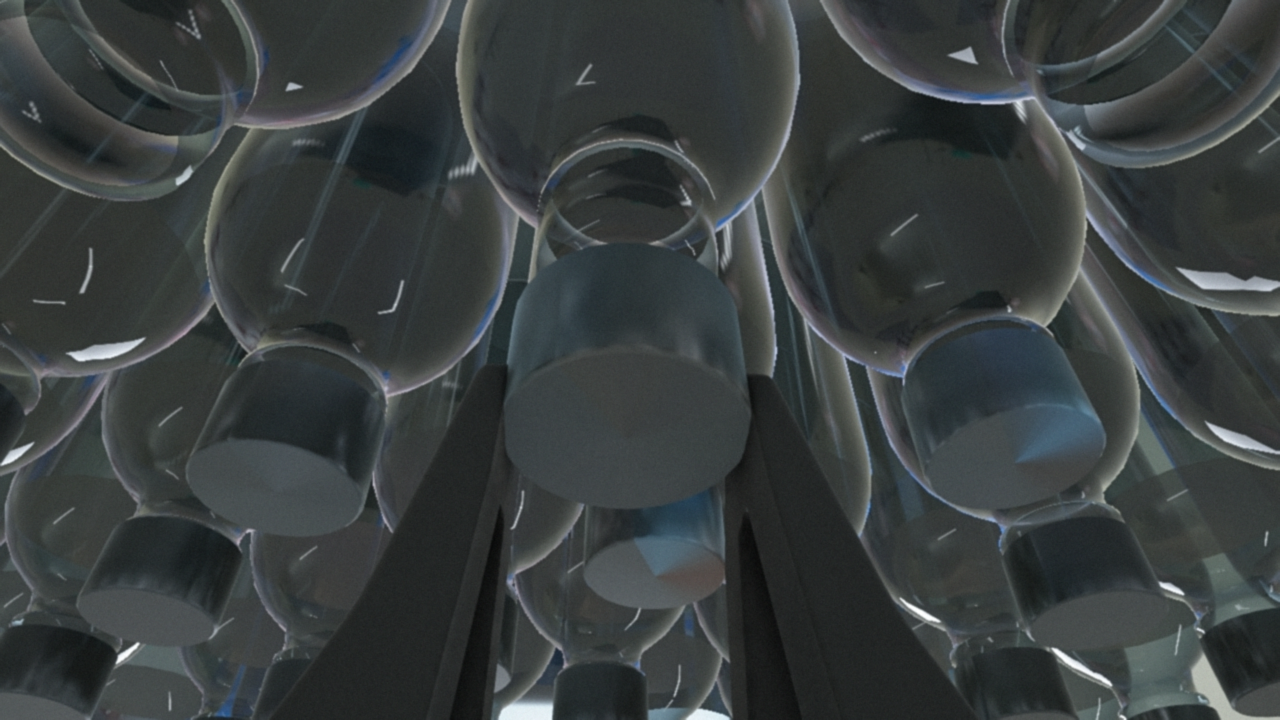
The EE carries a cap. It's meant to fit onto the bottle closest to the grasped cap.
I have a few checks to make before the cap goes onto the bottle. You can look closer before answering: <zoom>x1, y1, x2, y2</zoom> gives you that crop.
<zoom>430, 110, 830, 510</zoom>
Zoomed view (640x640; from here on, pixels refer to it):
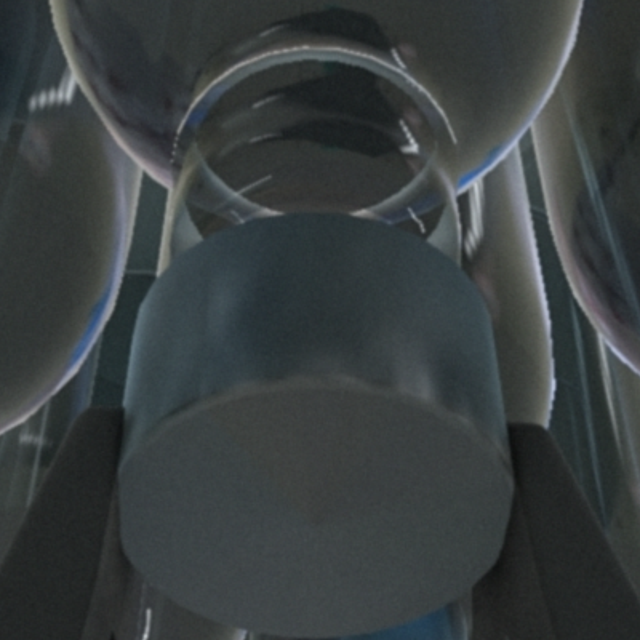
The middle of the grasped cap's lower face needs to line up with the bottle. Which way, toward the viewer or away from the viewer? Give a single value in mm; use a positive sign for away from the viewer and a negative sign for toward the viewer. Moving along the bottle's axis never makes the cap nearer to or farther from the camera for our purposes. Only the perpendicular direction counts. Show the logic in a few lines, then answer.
Leading end at [313, 356], bottle at [314, 296]
Gap along the axis ≈ 9.1 mm
Pushed straight on, it lands at [314, 280]
Its miss has a component of 16.4 px toward the viewer
Scale that way ≈ 9.08 px/mm
Offset = 16.4 / 9.08 = 1.8 mm
Answer: 1.8
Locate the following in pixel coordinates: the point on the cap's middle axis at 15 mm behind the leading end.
[313, 504]
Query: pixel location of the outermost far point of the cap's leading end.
[312, 475]
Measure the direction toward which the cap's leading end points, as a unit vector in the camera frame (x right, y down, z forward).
[-0.01, -0.71, 0.70]
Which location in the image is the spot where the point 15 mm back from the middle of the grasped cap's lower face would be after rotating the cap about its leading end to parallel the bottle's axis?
[312, 506]
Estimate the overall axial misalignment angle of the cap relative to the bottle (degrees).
1°
